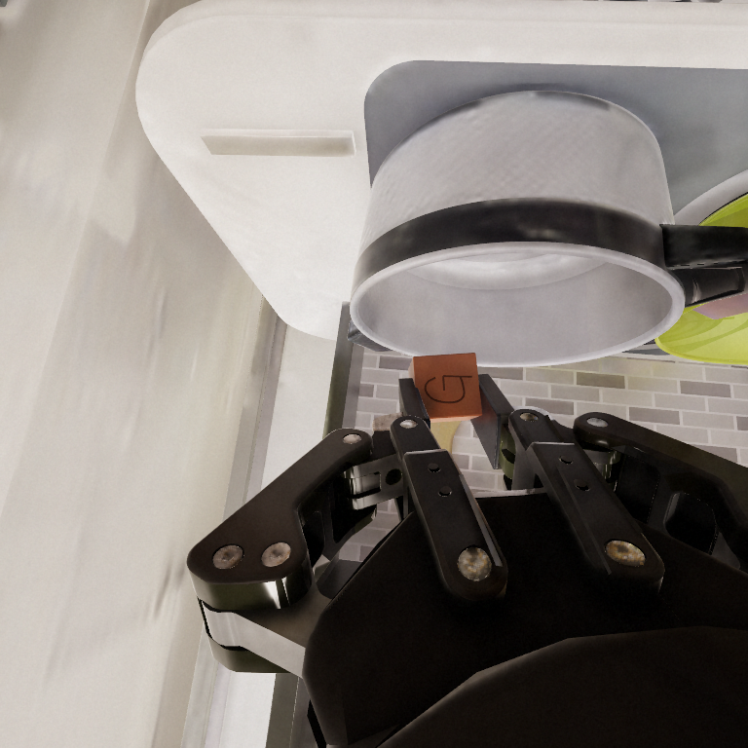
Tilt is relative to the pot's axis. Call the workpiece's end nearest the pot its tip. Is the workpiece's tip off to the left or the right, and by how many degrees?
The left, 9°
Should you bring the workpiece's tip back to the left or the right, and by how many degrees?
The right, 9°
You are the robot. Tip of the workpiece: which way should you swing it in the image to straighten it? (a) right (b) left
a
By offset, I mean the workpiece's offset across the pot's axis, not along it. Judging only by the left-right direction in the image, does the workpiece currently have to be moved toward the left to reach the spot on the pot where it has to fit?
No
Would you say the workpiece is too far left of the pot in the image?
Yes
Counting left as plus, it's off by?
23.0 mm
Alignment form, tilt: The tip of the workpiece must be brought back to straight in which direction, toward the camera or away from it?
The tip must be brought back 4° away from the camera.
